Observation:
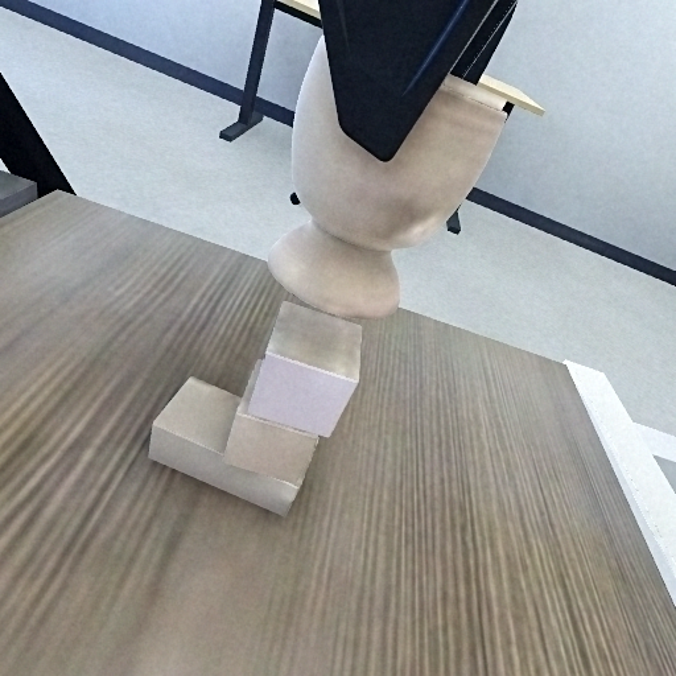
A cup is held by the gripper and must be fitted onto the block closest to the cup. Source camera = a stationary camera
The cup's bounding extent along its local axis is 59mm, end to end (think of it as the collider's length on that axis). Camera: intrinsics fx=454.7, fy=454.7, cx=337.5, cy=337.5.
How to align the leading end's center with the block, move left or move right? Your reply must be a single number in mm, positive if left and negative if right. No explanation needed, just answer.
-3
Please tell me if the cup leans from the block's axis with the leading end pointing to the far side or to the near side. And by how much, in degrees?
near side, 5 degrees
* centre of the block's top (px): (319, 336)
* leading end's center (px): (333, 280)
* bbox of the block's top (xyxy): [265, 297, 364, 381]
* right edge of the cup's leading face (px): (397, 306)
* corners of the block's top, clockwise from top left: (283, 297), (364, 325), (360, 381), (265, 350)
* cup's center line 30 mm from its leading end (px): (371, 183)
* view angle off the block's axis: 53 degrees
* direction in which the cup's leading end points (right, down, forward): [-0.34, 0.79, 0.52]
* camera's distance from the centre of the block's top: 14.7 cm
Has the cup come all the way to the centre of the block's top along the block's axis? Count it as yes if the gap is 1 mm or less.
no
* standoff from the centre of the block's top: 21 mm
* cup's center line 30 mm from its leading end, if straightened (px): (371, 186)
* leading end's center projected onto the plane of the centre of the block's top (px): (313, 332)
